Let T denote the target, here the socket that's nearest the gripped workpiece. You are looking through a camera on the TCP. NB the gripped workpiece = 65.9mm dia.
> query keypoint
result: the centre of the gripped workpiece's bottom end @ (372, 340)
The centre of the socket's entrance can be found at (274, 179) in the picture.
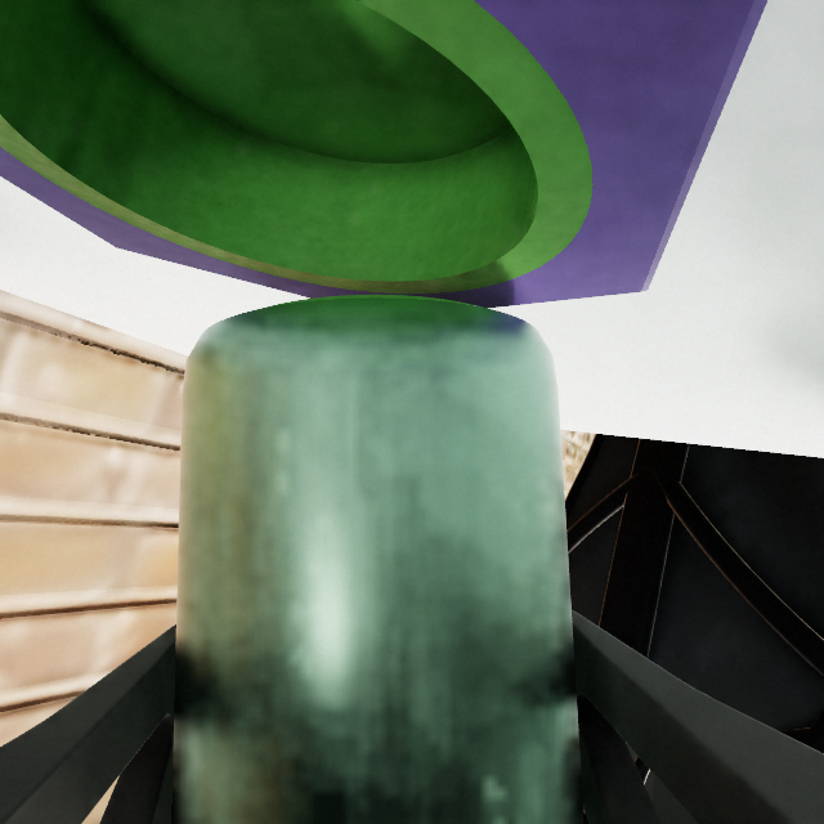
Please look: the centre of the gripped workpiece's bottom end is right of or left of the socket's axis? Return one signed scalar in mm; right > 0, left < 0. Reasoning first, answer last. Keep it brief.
Leading end at (372, 340), socket at (274, 179)
Gap along the axis ≈ 10.8 mm
Pushed straight in, it lands at (383, 285)
Its miss has a component of 124.3 px right
Scale that way ≈ 6.34 px/mm
Offset = 124.3 / 6.34 = 19.6 mm
Answer: 19.6
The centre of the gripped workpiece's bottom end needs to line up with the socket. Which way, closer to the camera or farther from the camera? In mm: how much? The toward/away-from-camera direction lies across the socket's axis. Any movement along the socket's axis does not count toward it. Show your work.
Leading end at (372, 340), socket at (274, 179)
Gap along the axis ≈ 10.8 mm
Pushed straight in, it lands at (383, 285)
Its miss has a component of 73.7 px farther from the camera
Scale that way ≈ 2.39 px/mm
Offset = 73.7 / 2.39 = 30.8 mm
Answer: Closer, 30.8 mm
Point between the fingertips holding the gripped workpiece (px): (378, 643)
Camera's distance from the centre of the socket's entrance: 8.6 cm
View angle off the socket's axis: 65°
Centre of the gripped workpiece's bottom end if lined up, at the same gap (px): (257, 256)
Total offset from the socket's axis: 36.6 mm
